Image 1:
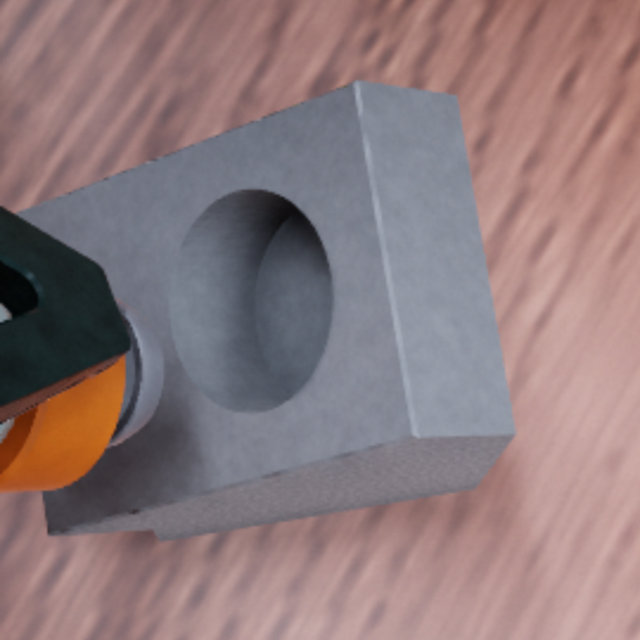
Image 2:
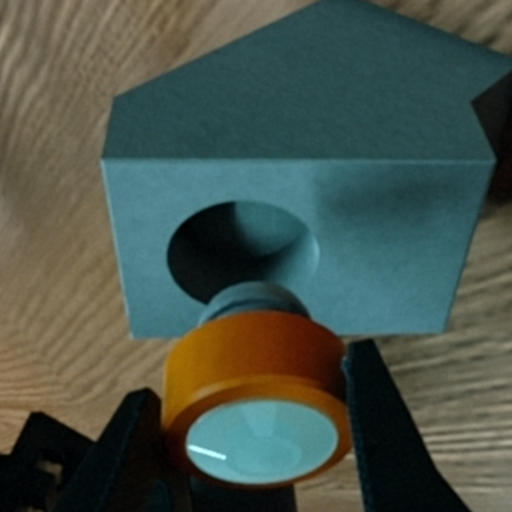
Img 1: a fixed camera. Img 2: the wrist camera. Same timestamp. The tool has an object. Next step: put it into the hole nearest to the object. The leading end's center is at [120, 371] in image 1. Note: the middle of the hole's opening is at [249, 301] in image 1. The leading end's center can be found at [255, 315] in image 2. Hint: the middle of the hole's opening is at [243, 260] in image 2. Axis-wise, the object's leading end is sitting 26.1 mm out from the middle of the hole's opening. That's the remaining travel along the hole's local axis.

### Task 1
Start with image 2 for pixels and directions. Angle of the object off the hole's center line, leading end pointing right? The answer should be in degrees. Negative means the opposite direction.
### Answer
-1
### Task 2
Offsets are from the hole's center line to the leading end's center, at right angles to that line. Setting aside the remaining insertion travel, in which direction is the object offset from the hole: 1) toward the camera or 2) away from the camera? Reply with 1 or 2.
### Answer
1
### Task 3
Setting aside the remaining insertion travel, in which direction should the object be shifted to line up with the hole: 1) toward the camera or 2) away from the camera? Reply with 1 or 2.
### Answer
2
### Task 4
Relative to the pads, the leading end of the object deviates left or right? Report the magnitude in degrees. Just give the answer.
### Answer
0 degrees
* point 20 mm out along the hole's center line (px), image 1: [149, 297]
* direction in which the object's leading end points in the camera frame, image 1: [0.59, 0.02, 0.81]
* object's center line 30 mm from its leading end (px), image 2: [263, 457]
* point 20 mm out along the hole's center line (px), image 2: [245, 327]
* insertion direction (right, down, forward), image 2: [-0.08, -0.71, 0.69]
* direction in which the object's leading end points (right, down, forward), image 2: [-0.09, -0.72, 0.69]
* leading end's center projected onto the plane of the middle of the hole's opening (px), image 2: [251, 224]
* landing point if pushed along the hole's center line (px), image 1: [251, 371]
